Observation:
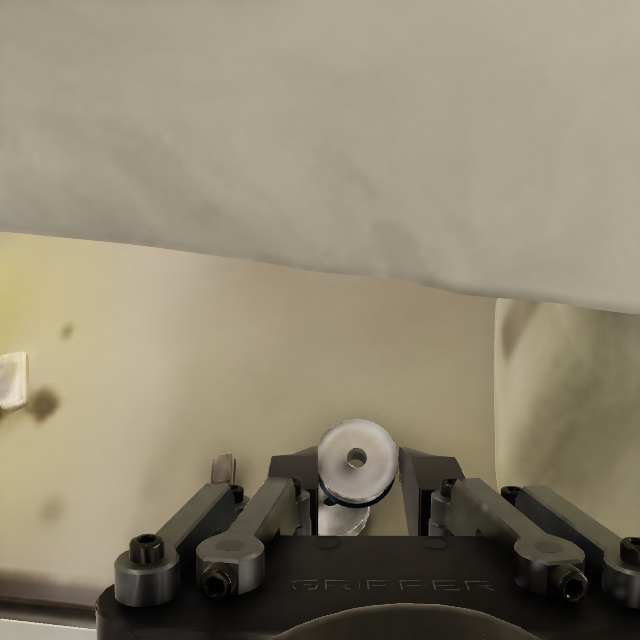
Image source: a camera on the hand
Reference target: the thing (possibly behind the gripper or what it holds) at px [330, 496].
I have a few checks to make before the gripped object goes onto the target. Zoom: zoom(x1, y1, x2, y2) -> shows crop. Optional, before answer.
zoom(250, 400, 440, 590)
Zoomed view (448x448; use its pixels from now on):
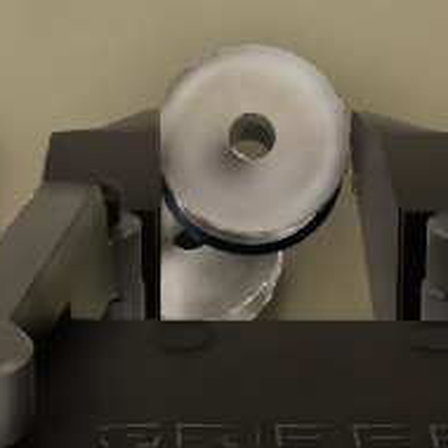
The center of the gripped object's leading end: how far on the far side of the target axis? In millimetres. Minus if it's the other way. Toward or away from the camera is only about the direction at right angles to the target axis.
+6.2
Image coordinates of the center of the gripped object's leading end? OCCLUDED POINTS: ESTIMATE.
(248, 162)
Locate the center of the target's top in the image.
(189, 227)
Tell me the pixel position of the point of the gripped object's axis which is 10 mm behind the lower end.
(252, 137)
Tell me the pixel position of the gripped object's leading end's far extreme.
(241, 74)
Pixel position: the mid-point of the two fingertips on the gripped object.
(250, 130)
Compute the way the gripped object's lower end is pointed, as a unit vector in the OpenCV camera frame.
[0.00, 0.50, 0.86]
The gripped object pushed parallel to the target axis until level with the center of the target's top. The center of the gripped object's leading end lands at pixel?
(249, 178)
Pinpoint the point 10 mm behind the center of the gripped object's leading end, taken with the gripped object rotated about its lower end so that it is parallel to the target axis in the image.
(247, 136)
